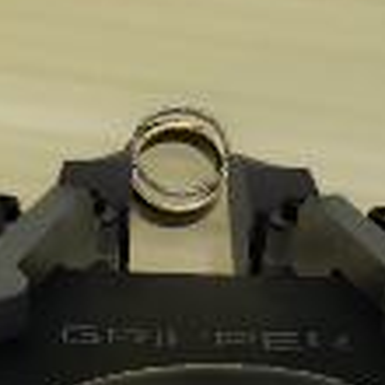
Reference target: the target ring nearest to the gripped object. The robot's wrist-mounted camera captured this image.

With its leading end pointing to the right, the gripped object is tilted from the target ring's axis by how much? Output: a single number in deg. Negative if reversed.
-1

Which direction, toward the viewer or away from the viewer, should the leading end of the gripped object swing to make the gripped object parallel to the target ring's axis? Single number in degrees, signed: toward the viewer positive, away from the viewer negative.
0
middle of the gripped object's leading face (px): (179, 153)
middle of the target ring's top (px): (179, 163)
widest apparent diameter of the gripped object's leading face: 99 px
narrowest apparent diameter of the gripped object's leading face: 88 px
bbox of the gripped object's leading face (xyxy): [130, 110, 229, 198]
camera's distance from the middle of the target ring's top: 24.2 cm
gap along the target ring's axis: 5.0 mm
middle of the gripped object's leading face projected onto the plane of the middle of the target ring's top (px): (179, 164)
